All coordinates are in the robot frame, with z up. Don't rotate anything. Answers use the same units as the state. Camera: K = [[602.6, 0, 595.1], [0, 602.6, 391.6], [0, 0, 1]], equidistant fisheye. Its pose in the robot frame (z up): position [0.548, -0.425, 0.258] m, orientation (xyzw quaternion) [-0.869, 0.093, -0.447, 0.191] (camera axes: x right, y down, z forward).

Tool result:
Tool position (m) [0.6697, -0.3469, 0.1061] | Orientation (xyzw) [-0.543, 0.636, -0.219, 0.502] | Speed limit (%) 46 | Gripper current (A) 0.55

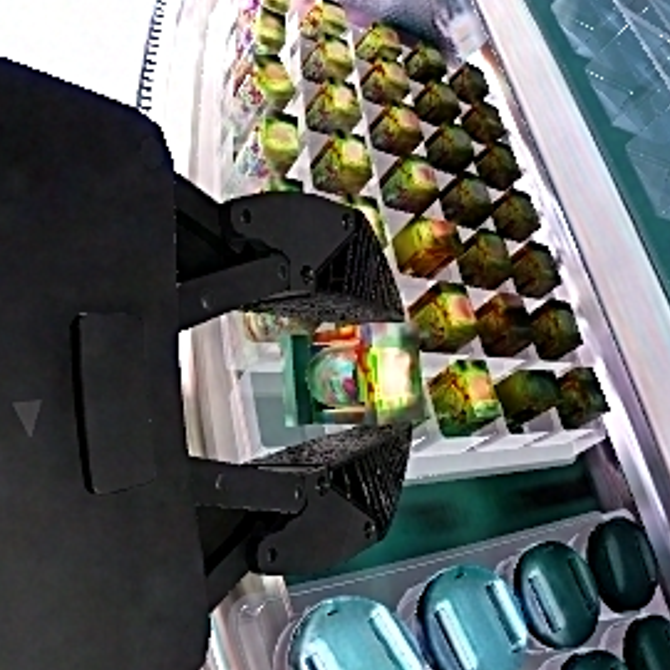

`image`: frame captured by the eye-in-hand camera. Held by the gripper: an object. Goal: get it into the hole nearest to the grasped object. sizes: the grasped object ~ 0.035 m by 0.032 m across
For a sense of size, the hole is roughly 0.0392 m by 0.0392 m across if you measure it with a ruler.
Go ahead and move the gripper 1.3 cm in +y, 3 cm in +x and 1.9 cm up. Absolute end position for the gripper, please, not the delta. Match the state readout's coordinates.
[0.6997, -0.3339, 0.1251]
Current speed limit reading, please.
46%
